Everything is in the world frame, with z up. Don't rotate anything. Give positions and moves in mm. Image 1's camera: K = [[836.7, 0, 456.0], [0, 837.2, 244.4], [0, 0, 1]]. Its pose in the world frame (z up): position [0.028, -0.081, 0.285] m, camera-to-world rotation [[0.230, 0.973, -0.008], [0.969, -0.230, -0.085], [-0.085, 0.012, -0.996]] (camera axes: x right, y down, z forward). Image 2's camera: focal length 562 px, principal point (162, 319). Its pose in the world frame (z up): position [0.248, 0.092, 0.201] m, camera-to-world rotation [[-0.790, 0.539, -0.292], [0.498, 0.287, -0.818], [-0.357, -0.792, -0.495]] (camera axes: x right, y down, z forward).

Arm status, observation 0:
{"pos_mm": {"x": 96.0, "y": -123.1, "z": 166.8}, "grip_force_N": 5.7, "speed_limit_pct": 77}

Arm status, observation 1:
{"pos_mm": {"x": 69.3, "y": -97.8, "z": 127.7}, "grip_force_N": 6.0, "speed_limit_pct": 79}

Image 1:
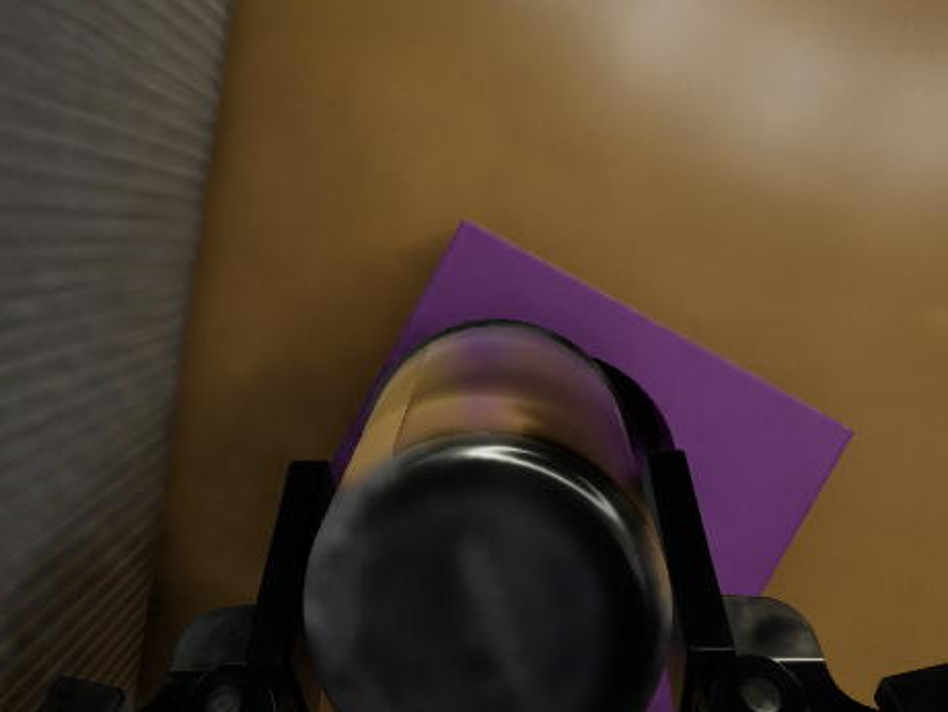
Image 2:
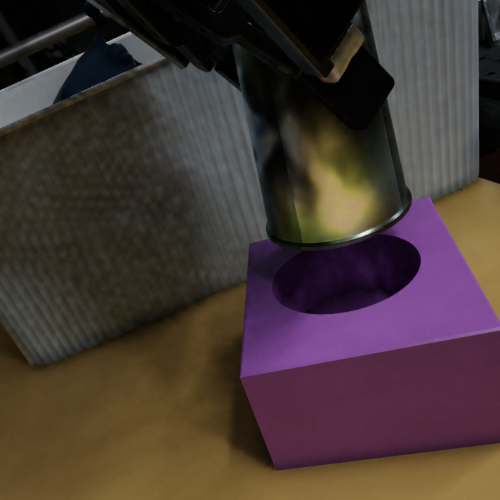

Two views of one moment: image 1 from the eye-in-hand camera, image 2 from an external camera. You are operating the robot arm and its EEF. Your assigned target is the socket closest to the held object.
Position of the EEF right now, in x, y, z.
{"x": 69.3, "y": -97.8, "z": 127.7}

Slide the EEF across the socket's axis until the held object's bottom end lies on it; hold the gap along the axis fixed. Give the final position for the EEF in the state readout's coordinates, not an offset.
{"x": 83.2, "y": -86.5, "z": 127.7}

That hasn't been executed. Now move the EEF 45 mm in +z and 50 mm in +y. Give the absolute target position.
{"x": 69.3, "y": -47.8, "z": 172.7}

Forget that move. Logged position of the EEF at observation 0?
{"x": 96.0, "y": -123.1, "z": 166.8}

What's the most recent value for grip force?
6.0 N
